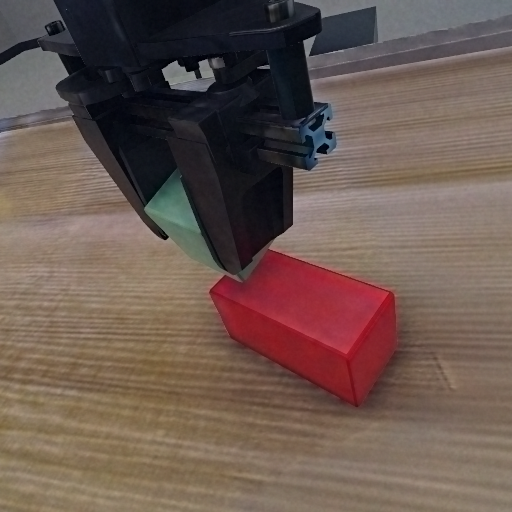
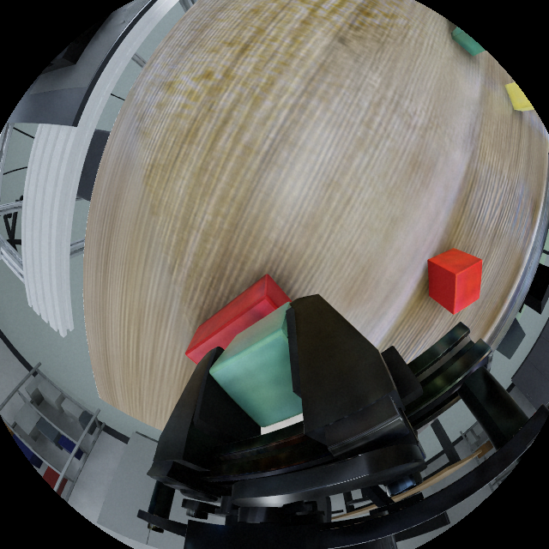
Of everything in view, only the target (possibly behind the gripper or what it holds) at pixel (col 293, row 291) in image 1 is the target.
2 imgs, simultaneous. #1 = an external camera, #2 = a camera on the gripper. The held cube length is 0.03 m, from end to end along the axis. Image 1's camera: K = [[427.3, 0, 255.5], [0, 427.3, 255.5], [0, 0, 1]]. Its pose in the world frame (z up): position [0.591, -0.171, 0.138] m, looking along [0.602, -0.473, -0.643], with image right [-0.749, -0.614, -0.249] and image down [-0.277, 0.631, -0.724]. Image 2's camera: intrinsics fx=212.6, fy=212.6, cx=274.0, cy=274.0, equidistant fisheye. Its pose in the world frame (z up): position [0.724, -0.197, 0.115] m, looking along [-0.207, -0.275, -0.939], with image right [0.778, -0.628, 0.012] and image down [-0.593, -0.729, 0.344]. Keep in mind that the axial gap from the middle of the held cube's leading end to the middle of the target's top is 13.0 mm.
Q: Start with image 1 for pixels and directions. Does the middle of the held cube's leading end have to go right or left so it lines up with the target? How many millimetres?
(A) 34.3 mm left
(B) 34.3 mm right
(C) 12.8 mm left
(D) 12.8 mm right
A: D
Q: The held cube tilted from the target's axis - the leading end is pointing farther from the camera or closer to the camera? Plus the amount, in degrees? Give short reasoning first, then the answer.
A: Leading end at [238, 239]
10 mm back along its center line: [226, 223]
If it were straight, that would be at [231, 218]
The difference has a component of 2.6 px closer to the camera
At about 1.63 px/mm, that's 2.6 / 1.63 = 1.6 mm
Its tail end leans asin(1.6 / 10) = 9° that way, so its leading end points farther from the camera
Final answer: 9 deg farther
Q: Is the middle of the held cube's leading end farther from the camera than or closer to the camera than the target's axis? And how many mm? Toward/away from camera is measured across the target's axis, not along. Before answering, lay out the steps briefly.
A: Image 1: leading end at [238, 239], target at [293, 291]
Image 2: leading end at [281, 345], target at [239, 347]
Let g be the gap along the axis, d the offset away from image 1's camera, and s the offset to the right in image 1
s ≈ -12.8 mm
In image 1 it looks 23.5 mm out along the axis: 0.69 g + 0.72 d + 0.04 s = 23.5
In image 2 it looks 17.5 mm across the axis (right is positive): 0.97 d + 0.23 s = 17.5
Solving: g = 12.8 mm, d = 21.1 mm
Final answer: 21.1 mm farther
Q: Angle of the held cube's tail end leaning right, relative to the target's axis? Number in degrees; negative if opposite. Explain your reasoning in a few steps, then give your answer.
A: Leading end at [238, 239]
10 mm back along its center line: [226, 223]
If it were straight, that would be at [231, 218]
The difference has a component of 6.0 px left
At about 2.86 px/mm, that's 6.0 / 2.86 = 2.1 mm
Its tail end leans asin(2.1 / 10) = 12° that way, so its leading end points right
Final answer: -12
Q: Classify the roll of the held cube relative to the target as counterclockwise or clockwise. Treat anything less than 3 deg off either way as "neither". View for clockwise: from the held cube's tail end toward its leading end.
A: neither
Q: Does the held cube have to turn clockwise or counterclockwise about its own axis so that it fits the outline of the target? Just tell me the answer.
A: Counterclockwise
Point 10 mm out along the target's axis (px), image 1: [288, 271]
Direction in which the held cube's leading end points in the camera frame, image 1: [0.41, 0.54, 0.74]
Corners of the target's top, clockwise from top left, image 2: [183, 354], [266, 294], [304, 335], [220, 384]
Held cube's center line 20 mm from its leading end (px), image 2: [275, 370]
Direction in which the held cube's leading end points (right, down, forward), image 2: [0.14, -0.13, 0.98]
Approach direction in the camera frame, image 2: [-0.01, -0.34, 0.94]
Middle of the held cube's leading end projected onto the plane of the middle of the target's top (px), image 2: [280, 328]
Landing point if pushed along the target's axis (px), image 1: [248, 264]
